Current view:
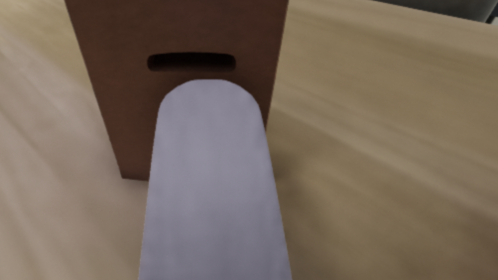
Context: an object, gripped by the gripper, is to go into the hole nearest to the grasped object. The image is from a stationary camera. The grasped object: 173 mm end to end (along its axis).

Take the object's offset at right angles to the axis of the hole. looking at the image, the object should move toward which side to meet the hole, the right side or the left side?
the left side
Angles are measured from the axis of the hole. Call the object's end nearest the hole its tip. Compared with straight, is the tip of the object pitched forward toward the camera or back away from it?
The tip is pitched back away from the camera.
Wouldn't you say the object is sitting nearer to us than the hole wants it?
Yes
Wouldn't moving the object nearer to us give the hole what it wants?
No
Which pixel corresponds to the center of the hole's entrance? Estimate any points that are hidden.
(189, 62)
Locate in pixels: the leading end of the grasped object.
(209, 82)
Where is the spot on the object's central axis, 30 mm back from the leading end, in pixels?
(206, 208)
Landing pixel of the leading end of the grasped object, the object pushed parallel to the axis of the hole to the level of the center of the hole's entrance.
(210, 46)
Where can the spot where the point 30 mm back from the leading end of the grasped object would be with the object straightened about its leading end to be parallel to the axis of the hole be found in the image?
(206, 216)
